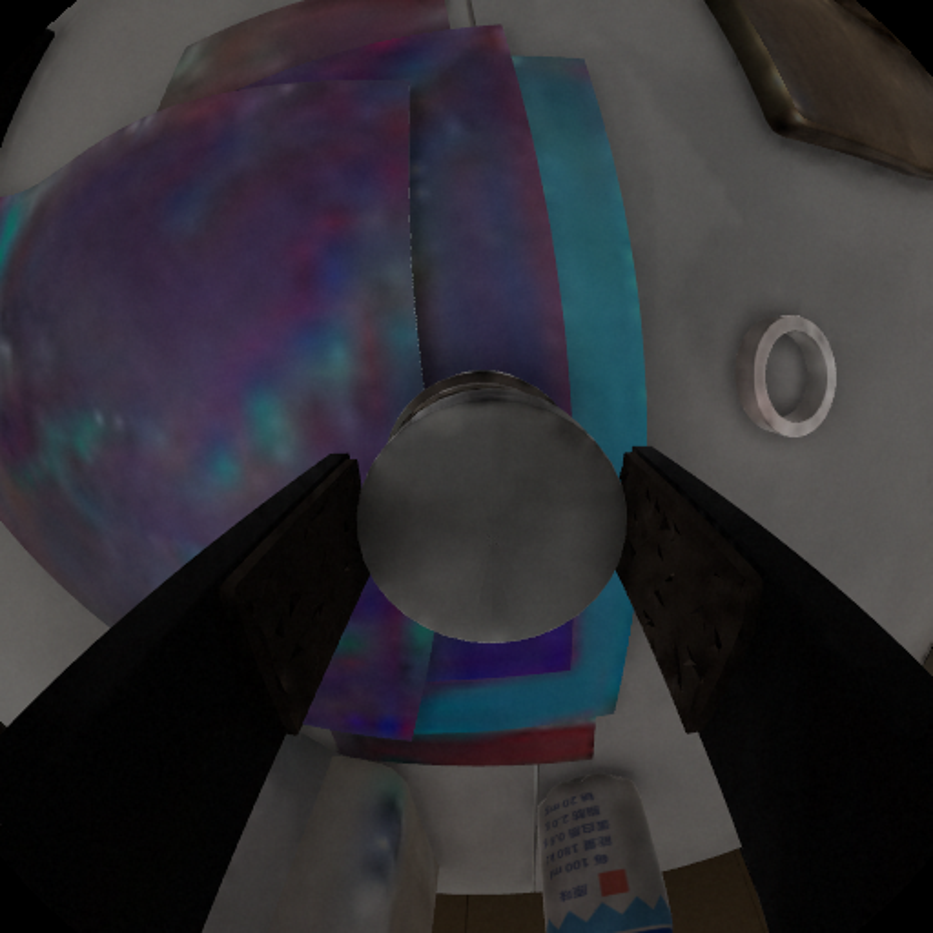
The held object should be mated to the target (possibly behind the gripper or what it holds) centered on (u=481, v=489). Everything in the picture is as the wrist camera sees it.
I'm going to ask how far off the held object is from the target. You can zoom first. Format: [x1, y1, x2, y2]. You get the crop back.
[240, 290, 690, 740]
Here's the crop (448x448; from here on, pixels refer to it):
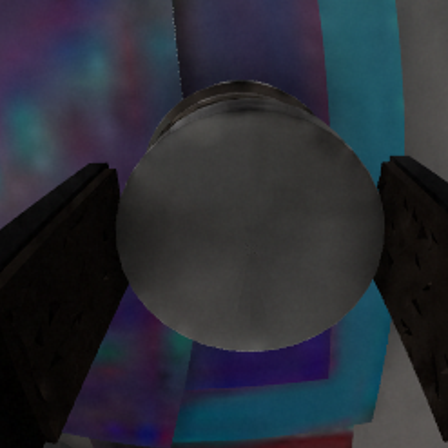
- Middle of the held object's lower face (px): [250, 215]
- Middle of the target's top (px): [239, 198]
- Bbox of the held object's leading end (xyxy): [134, 98, 365, 310]
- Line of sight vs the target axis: 17 deg
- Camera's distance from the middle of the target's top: 9.2 cm
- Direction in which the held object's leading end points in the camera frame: [0.05, -0.31, 0.95]
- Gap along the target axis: 4.9 mm
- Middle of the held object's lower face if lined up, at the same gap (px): [239, 205]
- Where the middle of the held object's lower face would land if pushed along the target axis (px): [249, 208]
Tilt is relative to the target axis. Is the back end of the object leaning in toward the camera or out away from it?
away
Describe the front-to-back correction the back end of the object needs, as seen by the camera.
Leaning toward the camera
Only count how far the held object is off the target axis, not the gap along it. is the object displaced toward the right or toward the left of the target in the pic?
toward the right
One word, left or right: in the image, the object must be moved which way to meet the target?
left
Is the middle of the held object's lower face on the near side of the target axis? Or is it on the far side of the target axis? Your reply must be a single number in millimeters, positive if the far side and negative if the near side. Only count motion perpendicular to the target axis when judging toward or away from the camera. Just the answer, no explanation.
+2.2
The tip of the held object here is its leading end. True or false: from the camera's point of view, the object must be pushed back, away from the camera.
False
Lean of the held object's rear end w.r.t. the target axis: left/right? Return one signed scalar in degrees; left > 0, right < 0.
0
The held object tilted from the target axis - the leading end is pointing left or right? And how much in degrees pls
0 deg
